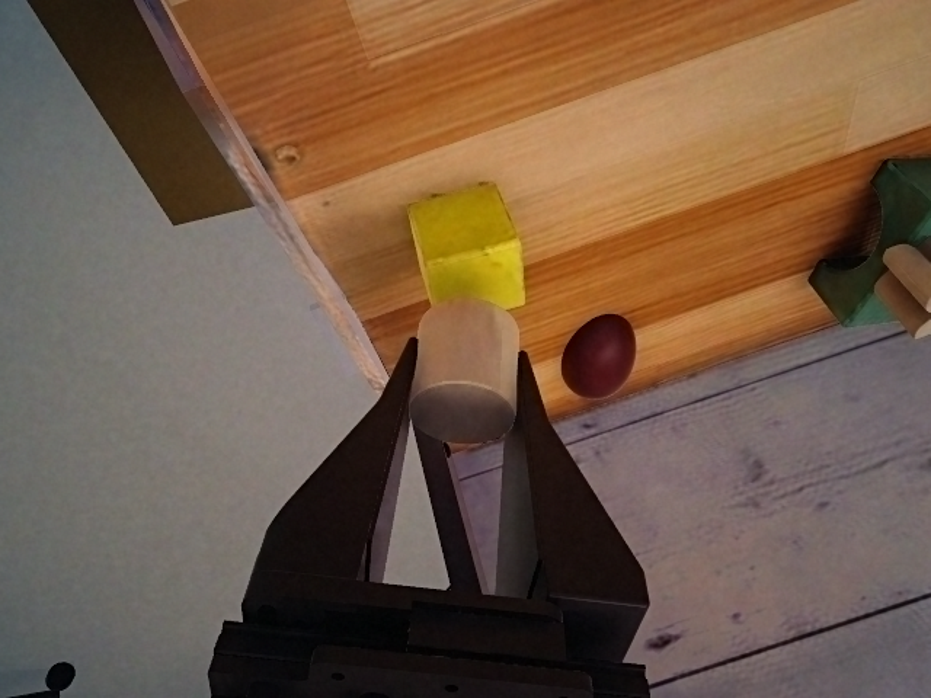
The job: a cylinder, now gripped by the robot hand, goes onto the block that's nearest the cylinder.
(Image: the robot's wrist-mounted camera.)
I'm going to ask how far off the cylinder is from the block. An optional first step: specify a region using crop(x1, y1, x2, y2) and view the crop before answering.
crop(310, 160, 580, 430)
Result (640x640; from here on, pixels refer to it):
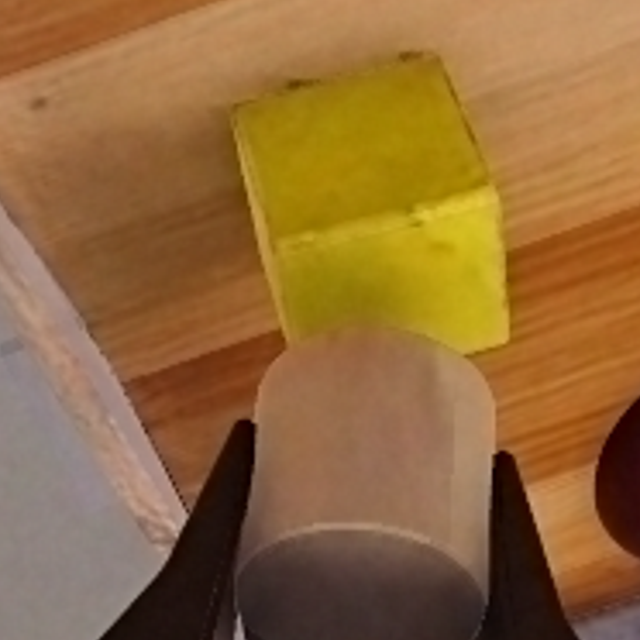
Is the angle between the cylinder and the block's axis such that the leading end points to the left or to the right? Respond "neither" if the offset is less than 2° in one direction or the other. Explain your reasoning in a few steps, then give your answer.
Leading end at (376, 403)
20 mm back along its center line: (365, 534)
If it were straight, that would be at (418, 530)
The difference has a component of 51.5 px to the left
At about 8.73 px/mm, that's 51.5 / 8.73 = 5.9 mm
Its rear end leans asin(5.9 / 20) = 17° that way, so its leading end points to the right
Final answer: right
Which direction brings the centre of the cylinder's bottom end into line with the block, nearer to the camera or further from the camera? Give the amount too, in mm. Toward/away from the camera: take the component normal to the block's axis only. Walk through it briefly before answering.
Leading end at (376, 403), block at (398, 302)
Gap along the axis ≈ 16.4 mm
Pushed straight on, it lands at (345, 310)
Its miss has a component of 9.2 px nearer to the camera
Scale that way ≈ 5.35 px/mm
Offset = 9.2 / 5.35 = 1.7 mm
Final answer: further, 1.7 mm
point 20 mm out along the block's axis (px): (439, 416)
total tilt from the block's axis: 18°
